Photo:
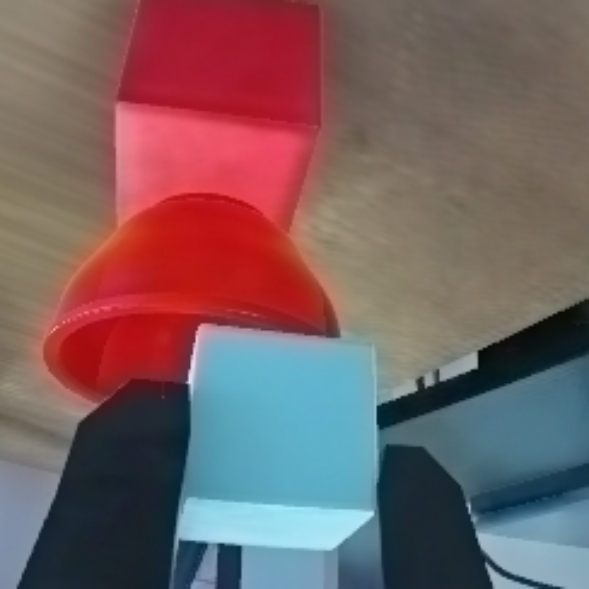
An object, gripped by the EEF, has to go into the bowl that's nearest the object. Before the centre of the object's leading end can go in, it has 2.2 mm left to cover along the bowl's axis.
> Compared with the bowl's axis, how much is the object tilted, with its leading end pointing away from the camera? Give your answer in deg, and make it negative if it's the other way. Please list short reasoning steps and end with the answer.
If it were straight, the object would be seen about 66° from end-on
It's seen about 65° from end-on
Its back end leans 66 - 65 = 1° nearer to the camera, so its leading end points further from the camera
Answer: +1

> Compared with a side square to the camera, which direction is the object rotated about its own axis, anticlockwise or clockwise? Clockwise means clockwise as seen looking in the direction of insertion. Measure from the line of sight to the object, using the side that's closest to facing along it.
clockwise

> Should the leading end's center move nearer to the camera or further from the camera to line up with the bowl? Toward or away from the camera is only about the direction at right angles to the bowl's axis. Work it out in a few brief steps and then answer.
Leading end at (273,367), bowl at (194,377)
Gap along the axis ≈ 2.2 mm
Pushed straight in, it lands at (274,353)
Its miss has a component of 29.4 px nearer to the camera
Scale that way ≈ 2.71 px/mm
Offset = 29.4 / 2.71 = 10.8 mm
Answer: further

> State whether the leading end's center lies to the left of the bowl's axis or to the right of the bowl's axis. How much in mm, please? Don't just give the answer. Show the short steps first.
Leading end at (273,367), bowl at (194,377)
Gap along the axis ≈ 2.2 mm
Pushed straight in, it lands at (274,353)
Its miss has a component of 77.8 px to the right
Scale that way ≈ 6.81 px/mm
Offset = 77.8 / 6.81 = 11.4 mm
Answer: 11.4 mm right

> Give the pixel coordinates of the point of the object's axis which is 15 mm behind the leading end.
(269,469)

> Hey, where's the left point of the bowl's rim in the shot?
(58,366)

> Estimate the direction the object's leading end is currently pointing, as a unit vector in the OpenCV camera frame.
[0.01, -0.83, 0.56]

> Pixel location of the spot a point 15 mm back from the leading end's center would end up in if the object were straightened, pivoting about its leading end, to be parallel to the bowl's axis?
(269,470)

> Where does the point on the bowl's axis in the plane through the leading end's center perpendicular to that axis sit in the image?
(193,390)

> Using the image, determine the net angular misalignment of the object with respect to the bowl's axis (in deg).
1
